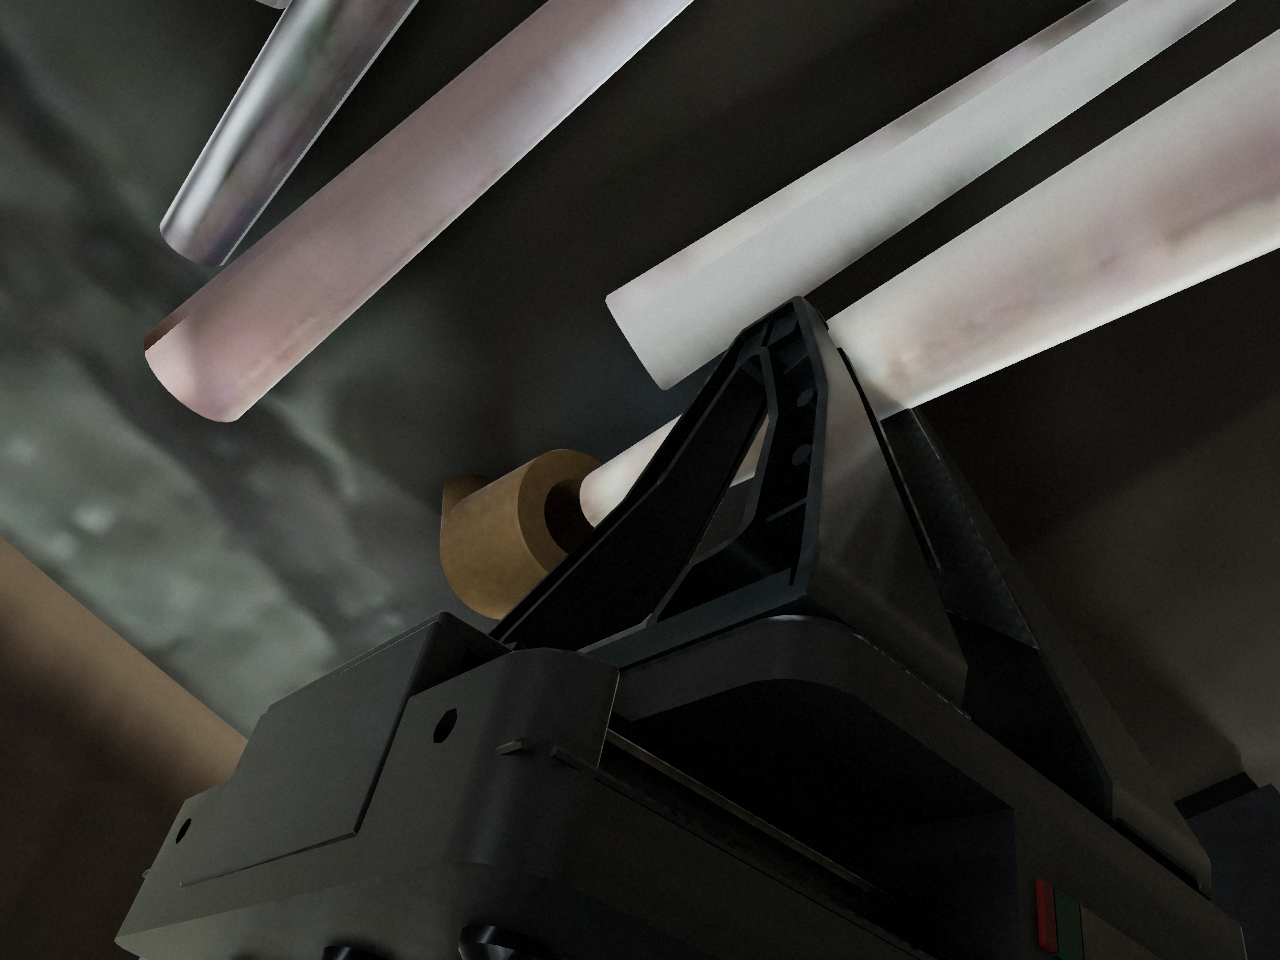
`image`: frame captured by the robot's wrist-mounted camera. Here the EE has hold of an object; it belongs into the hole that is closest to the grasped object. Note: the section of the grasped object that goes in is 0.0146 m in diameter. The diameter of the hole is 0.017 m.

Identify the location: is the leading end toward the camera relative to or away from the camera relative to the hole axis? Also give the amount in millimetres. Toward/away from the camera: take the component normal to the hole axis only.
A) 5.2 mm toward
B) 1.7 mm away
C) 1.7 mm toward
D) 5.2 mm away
A
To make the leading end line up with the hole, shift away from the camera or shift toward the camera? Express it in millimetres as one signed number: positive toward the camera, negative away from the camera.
-5.2
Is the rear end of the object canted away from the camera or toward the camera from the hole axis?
away
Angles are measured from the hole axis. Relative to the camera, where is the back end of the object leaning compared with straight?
Away from the camera
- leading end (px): (604, 504)
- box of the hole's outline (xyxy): [544, 478, 611, 558]
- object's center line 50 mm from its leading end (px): (801, 399)
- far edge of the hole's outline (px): (607, 504)
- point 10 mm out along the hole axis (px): (608, 504)
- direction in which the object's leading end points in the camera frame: [-0.64, 0.35, 0.69]
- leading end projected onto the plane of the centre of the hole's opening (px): (560, 524)
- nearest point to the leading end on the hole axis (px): (623, 497)
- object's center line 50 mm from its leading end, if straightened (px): (798, 416)
